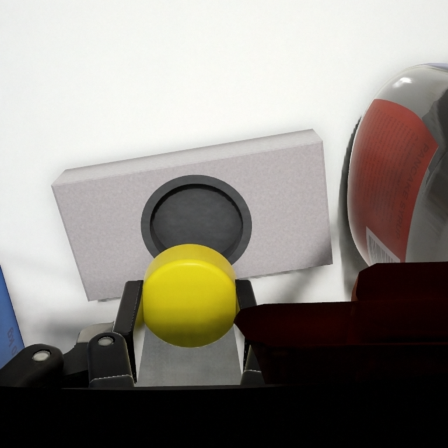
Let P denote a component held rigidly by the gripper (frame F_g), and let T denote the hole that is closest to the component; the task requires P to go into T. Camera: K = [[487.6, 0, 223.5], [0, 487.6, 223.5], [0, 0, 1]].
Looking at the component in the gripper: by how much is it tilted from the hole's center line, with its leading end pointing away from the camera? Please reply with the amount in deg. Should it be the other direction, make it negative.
+4

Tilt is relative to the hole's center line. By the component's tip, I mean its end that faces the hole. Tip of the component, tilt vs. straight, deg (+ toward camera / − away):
-4°

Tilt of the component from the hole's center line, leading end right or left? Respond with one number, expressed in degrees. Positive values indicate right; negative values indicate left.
+1

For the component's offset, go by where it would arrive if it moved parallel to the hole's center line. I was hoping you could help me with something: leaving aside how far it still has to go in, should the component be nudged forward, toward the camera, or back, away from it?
forward
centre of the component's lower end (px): [190, 287]
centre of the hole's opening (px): [196, 227]
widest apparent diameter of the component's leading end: 95 px
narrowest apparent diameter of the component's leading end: 84 px
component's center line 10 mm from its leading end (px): [189, 298]
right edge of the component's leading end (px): [237, 290]
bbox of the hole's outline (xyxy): [149, 183, 243, 268]
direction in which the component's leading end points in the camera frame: [-0.01, -0.34, 0.94]
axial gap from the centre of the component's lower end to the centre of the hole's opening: 30 mm
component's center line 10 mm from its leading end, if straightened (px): [189, 300]
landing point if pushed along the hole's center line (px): [193, 254]
